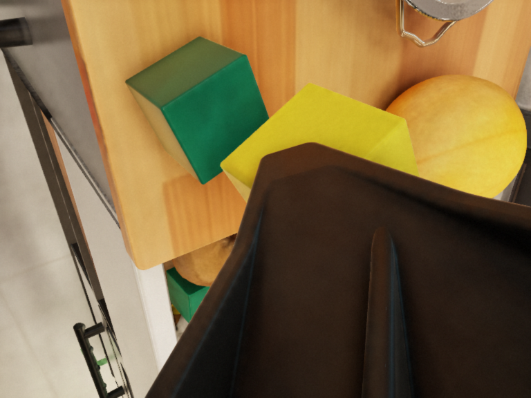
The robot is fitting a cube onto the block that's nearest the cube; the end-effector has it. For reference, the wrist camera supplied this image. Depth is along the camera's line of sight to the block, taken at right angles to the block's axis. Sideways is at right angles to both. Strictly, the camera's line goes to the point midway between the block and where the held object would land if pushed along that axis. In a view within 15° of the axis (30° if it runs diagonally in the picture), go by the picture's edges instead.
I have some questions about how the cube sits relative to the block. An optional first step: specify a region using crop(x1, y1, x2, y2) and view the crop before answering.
crop(80, 0, 410, 330)
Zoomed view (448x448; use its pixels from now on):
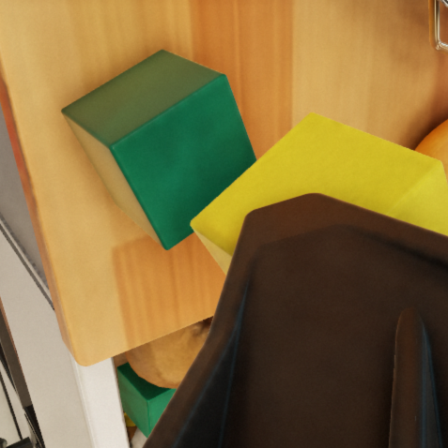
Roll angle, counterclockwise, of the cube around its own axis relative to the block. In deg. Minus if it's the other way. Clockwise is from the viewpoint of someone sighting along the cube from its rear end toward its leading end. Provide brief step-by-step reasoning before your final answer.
Across its leading end, its midline runs from (224, 274) to (335, 169)
Matched to the block, that would run from (219, 266) to (338, 178)
So it's rolled about 9° counterclockwise
Answer: +9
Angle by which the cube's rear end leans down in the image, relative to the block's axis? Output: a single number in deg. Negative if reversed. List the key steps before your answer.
Leading end at (281, 220)
10 mm back along its center line: (316, 242)
If it were straight, that would be at (315, 242)
The difference has a component of 1.1 px up in the image
At about 5.73 px/mm, that's 1.1 / 5.73 = 0.2 mm
Its rear end leans asin(0.2 / 10) = 1° that way, so its leading end points down in the image
Answer: -1
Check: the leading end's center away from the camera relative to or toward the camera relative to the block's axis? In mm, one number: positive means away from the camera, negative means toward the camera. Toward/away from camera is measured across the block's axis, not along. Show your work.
Leading end at (281, 220), block at (196, 167)
Gap along the axis ≈ 27.8 mm
Pushed straight on, it lands at (206, 172)
Its miss has a component of 11.5 px away from the camera
Scale that way ≈ 3.78 px/mm
Offset = 11.5 / 3.78 = 3.0 mm
Answer: +3.0
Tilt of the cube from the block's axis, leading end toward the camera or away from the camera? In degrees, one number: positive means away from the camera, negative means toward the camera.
-1
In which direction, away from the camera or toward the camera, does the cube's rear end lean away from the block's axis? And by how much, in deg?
1° away
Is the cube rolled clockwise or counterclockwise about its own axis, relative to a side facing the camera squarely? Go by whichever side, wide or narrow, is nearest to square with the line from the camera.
Clockwise
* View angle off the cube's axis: 46°
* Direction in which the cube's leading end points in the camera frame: [-0.58, -0.43, 0.69]
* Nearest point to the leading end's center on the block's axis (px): (270, 215)
